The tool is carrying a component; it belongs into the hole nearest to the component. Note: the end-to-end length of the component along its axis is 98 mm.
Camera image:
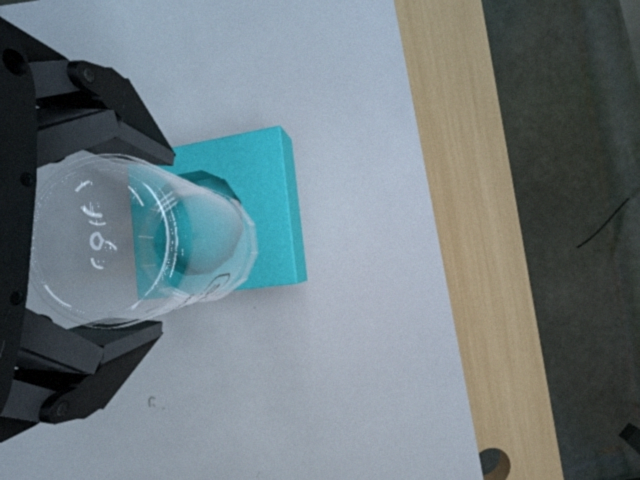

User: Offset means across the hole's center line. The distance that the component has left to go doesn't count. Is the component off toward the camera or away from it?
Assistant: toward

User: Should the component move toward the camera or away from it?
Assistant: away

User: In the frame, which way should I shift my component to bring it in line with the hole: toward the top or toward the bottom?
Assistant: top

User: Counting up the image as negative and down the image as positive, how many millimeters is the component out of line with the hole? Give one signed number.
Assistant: +14.8 mm

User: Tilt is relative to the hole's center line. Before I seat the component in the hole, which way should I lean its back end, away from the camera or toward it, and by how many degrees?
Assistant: Away from the camera, by 8 degrees.
